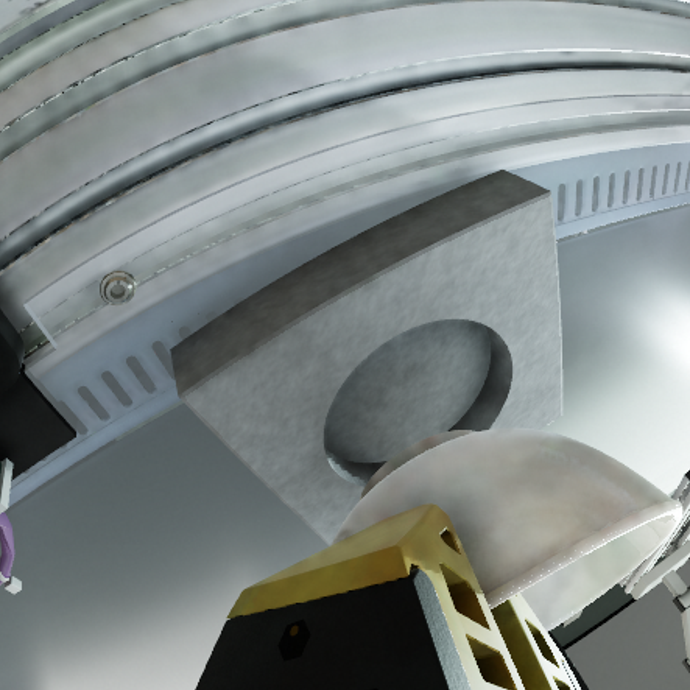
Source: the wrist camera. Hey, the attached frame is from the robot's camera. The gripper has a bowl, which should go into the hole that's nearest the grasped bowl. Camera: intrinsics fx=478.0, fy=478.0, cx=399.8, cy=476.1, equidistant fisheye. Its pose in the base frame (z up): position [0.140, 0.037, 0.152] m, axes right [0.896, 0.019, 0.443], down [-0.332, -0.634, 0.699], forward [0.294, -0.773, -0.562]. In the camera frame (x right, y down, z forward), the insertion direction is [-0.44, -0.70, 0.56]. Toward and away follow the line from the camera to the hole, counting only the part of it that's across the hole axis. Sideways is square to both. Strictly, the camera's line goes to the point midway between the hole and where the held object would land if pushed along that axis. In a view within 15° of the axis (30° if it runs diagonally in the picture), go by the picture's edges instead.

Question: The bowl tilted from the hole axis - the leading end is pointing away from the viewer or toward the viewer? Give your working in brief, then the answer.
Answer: If it were straight, the bowl would be seen about 58° from end-on
It's seen about 63° from end-on
Its back end leans 63 - 58 = 5° away from the viewer, so its leading end points toward the viewer
Answer: Toward
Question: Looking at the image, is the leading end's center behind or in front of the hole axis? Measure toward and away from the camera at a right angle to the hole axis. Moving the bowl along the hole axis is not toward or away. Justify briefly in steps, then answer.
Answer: Leading end at [426, 481], hole at [424, 412]
Gap along the axis ≈ 35.5 mm
Pushed straight in, it lands at [382, 415]
Its miss has a component of 23.2 px toward the viewer
Scale that way ≈ 1.65 px/mm
Offset = 23.2 / 1.65 = 14.1 mm
Answer: In front
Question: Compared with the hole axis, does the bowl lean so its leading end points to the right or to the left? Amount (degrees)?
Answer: 3° right
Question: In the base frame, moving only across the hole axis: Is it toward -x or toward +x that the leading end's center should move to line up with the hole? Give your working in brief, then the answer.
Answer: Move to the right ≈ 14.0 mm, along [0.89, 0.45, 0.00]
Move away from the viewer ≈ 14.1 mm, along [0.45, -0.89, 0.00]
x: 14.0 × 0.89 + 14.1 × 0.45 = 18.8 mm
Answer: +x
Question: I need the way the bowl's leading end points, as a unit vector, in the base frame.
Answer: [0.02, 0.09, -1.00]
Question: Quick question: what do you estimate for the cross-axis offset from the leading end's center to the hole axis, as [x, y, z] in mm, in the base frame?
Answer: [18.8, -6.3, 0.0]
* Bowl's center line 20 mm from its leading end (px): [455, 529]
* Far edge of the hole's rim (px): [455, 460]
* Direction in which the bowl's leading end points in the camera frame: [-0.42, -0.76, 0.49]
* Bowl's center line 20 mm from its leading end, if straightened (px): [456, 525]
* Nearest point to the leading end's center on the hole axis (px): [471, 474]
